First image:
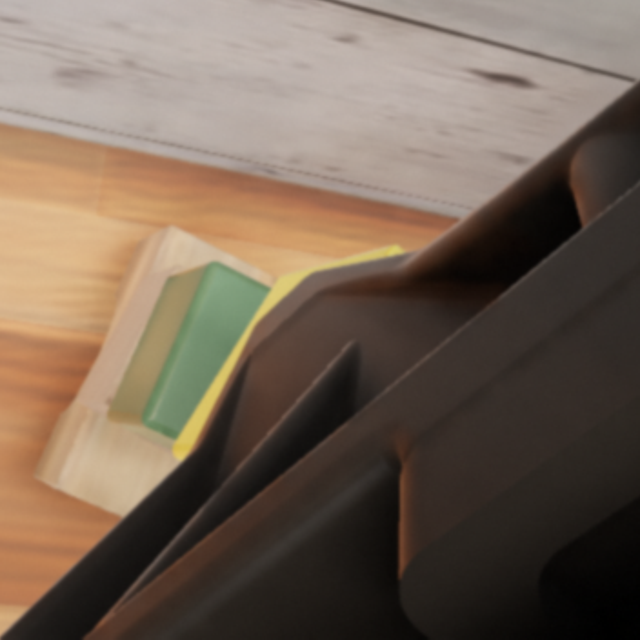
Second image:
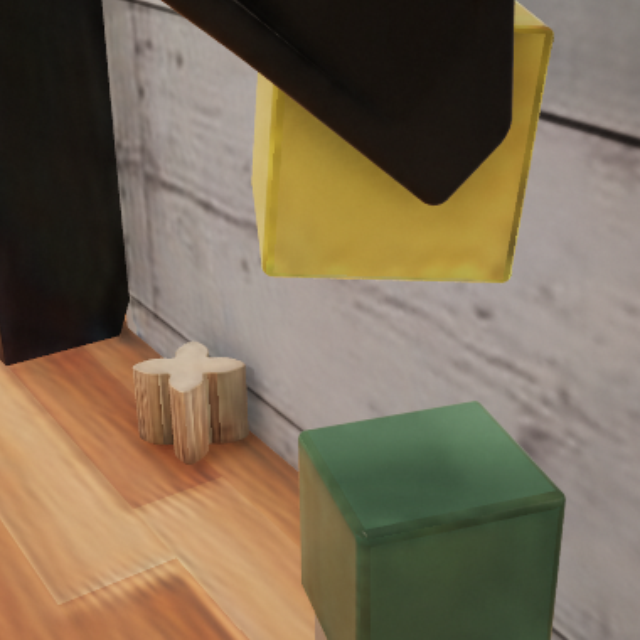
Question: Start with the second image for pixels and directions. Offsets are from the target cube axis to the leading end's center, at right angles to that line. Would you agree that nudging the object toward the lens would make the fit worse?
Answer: Yes
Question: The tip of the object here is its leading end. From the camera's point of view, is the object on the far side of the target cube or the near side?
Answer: The near side
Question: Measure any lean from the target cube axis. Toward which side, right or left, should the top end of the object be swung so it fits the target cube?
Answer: left
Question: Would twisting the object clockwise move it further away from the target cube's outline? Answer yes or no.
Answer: Yes
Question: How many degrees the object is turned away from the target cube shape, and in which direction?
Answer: 12° clockwise
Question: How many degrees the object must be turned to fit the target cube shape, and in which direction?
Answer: 12° counterclockwise
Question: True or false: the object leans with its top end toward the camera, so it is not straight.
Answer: True
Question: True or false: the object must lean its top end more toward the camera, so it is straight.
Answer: False
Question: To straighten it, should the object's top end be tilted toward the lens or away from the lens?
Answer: Away from the lens, 2 degrees.
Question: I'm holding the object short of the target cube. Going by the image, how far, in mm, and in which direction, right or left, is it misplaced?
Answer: 7.6 mm, left
